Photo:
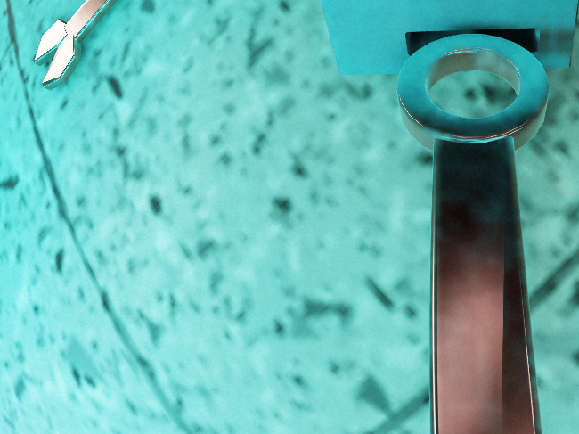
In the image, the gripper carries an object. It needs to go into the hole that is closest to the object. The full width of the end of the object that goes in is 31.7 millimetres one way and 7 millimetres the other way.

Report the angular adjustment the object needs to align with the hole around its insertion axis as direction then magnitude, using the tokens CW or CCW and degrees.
CCW 1.6
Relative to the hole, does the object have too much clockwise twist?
Yes.
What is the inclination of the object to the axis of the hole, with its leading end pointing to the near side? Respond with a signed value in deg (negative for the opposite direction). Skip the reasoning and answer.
-0.4
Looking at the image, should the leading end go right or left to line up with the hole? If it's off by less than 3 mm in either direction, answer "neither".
neither
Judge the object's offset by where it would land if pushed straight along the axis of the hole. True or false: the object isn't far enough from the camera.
True
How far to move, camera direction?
2.0 mm away from the camera.
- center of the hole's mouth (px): x=472, y=42
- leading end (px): x=472, y=43
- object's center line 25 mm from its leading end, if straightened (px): x=475, y=125
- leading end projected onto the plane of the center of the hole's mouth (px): x=471, y=35
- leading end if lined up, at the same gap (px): x=473, y=50
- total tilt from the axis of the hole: 0.9 deg
